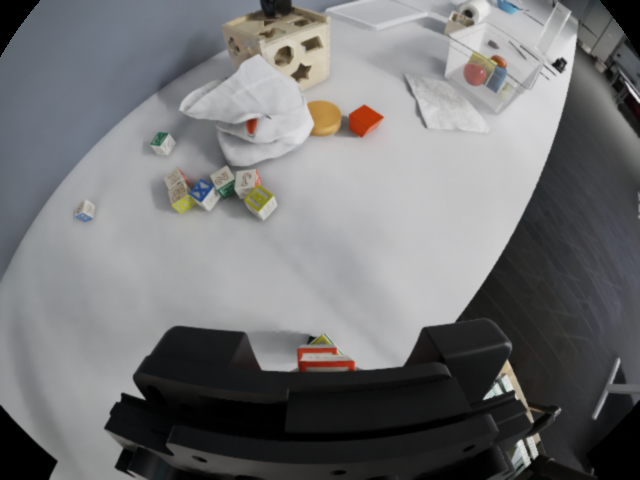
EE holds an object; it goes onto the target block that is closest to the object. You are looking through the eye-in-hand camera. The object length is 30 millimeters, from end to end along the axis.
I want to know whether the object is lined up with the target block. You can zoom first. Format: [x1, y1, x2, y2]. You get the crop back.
[280, 320, 380, 420]
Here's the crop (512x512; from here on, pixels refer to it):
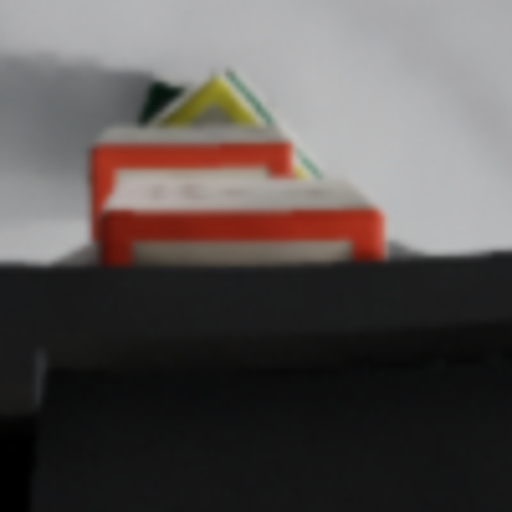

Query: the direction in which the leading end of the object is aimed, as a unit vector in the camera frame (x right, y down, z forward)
[0.00, 0.32, 0.95]

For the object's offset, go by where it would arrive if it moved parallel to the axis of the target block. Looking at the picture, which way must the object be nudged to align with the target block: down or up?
Up

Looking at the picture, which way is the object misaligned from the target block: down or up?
Down

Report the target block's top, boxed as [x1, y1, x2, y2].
[88, 140, 299, 338]

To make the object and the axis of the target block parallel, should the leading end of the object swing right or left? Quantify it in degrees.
Hard to tell from this view: somewhere between 30° left and 5° right. A closer look or another angle would help.

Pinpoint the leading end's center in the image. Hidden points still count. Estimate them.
(235, 290)

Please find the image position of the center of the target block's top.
(193, 242)

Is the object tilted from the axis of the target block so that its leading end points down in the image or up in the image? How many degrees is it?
Hard to tell from this view: somewhere between 8° up and 27° down. I'd look again from closer, or from another side.

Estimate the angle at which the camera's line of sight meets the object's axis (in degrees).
12°

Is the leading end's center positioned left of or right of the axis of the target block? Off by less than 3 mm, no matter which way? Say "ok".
Right

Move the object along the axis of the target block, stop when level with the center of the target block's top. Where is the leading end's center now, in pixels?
(233, 253)

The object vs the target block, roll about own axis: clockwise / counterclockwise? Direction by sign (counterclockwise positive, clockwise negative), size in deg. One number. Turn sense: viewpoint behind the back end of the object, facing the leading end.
-1
